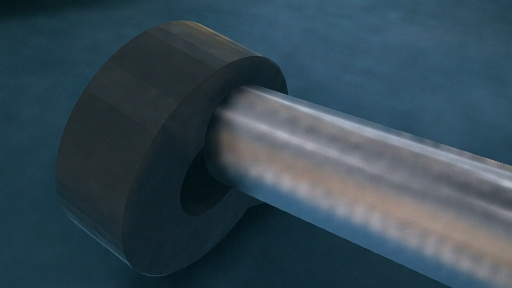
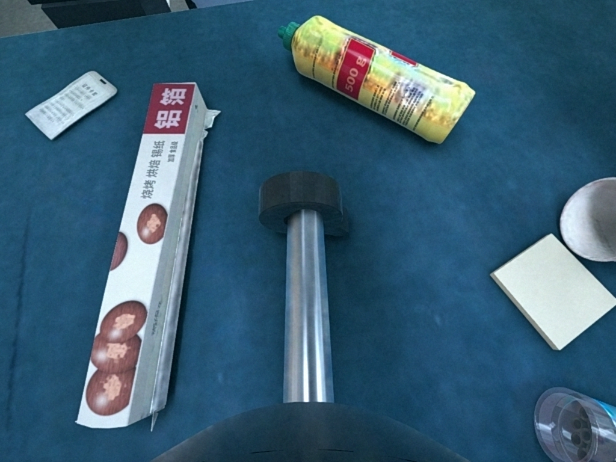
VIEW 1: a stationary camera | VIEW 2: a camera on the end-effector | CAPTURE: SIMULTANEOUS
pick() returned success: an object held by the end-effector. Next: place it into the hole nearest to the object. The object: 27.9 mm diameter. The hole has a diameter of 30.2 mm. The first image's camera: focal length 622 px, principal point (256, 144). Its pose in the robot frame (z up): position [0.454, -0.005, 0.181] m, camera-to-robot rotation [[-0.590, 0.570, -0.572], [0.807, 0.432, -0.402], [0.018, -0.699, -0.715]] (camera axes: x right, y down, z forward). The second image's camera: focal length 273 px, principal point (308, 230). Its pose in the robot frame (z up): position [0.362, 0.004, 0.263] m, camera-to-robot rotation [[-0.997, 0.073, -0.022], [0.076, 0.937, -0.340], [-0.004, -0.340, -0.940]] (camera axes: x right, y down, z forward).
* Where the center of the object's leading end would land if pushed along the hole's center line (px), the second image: (305, 213)
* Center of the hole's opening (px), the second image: (300, 220)
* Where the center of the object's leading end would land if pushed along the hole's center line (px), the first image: (223, 124)
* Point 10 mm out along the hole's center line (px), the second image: (301, 231)
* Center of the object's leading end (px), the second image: (305, 219)

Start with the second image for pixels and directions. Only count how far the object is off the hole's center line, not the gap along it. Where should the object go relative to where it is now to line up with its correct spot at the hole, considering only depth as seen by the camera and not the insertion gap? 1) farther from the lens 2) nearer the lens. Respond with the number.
1

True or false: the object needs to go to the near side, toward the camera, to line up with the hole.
False
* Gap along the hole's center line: 0.6 cm
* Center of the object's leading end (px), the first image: (239, 133)
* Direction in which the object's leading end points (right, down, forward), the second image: [-0.02, -0.84, 0.54]
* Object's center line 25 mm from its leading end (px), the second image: (305, 247)
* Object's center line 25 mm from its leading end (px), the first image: (314, 162)
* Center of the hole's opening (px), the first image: (216, 171)

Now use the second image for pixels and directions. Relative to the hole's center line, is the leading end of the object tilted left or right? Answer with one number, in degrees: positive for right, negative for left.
1

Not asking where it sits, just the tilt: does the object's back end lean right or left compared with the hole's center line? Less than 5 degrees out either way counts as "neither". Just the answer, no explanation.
neither

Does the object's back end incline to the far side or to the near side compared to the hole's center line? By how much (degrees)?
13 degrees to the near side

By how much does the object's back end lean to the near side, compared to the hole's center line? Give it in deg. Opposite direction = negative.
13
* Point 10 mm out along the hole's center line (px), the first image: (242, 187)

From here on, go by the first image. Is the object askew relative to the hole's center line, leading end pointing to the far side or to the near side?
Far side

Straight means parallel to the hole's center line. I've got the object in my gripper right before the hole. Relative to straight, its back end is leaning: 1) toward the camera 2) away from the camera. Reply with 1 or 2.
1
